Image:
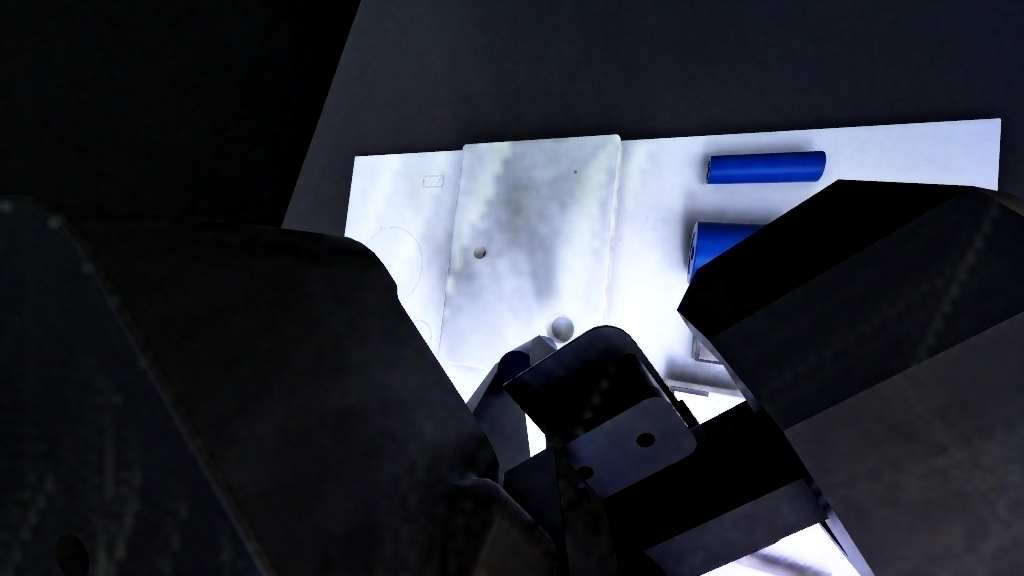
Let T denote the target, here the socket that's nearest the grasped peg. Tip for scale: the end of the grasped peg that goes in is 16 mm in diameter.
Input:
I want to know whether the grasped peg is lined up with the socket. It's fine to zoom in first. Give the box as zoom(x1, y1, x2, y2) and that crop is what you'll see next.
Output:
zoom(480, 280, 590, 390)
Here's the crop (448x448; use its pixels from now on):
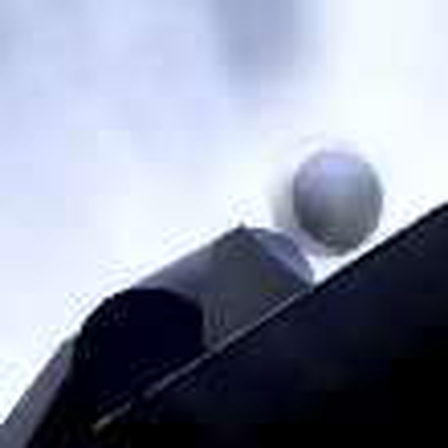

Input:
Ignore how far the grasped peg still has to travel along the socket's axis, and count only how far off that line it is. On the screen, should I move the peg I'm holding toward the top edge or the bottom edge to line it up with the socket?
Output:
top

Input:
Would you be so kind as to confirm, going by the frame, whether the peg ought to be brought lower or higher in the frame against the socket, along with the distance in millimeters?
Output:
Higher, 11 mm

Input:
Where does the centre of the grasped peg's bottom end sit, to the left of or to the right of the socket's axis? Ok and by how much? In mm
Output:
2 mm left

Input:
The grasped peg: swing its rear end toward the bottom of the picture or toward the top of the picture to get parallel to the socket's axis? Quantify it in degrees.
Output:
4° up

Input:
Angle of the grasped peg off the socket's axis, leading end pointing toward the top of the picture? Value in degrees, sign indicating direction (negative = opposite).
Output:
4

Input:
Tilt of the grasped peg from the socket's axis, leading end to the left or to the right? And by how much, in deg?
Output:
4° left

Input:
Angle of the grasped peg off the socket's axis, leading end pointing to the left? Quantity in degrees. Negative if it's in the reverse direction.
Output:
4

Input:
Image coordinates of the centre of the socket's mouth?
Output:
[325, 199]

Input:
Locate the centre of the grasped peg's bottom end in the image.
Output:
[255, 289]

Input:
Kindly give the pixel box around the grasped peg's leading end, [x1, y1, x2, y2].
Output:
[194, 226, 317, 352]

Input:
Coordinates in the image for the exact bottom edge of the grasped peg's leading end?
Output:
[256, 352]

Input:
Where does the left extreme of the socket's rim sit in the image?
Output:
[269, 198]

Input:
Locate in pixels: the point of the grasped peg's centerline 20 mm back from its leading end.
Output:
[218, 317]

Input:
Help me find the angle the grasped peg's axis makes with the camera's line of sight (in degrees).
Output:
15

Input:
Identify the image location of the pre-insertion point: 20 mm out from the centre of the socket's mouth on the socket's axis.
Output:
[291, 203]

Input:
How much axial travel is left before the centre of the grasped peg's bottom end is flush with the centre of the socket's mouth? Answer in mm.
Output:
Unclear when looking along the axis: roughly 20 to 42 mm. A side view would help.

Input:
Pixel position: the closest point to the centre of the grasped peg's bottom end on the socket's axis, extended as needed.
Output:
[270, 205]

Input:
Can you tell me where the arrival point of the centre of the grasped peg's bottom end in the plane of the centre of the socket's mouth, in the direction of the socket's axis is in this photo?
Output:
[311, 271]

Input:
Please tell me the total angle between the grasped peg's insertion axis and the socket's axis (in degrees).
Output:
6
